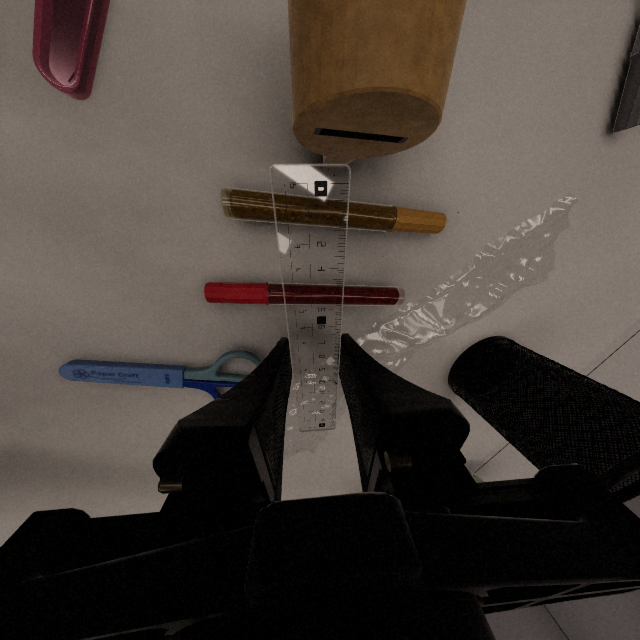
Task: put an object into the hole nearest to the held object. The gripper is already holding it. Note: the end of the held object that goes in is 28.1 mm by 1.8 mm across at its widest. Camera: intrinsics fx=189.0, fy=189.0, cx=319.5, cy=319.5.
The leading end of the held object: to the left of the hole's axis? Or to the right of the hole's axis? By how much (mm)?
Left, 17.8 mm
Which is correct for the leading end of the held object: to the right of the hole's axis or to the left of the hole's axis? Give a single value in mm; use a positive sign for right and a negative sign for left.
-17.8
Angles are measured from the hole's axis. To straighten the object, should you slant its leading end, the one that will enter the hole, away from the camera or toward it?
away
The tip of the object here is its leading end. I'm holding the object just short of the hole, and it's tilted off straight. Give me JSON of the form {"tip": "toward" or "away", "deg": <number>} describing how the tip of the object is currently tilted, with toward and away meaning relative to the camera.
{"tip": "toward", "deg": 5}
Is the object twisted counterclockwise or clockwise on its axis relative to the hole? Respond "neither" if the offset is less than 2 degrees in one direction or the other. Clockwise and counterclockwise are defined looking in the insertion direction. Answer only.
Counterclockwise
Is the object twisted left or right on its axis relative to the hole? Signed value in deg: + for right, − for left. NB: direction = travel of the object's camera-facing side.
-7
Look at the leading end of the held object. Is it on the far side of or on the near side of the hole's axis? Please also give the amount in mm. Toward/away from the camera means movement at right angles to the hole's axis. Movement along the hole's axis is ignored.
Near side, 11.0 mm
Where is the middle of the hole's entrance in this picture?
(362, 136)
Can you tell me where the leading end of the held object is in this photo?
(310, 163)
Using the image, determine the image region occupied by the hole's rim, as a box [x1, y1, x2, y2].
[318, 128, 404, 142]
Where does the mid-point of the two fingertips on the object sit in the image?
(314, 347)
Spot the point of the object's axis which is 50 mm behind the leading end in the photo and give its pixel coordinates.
(313, 298)
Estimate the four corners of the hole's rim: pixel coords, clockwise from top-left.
(321, 128), (404, 137), (397, 142), (318, 134)
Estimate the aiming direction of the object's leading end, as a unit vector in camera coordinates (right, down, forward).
[-0.01, -0.86, -0.51]
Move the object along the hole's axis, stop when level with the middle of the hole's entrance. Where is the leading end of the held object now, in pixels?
(309, 121)
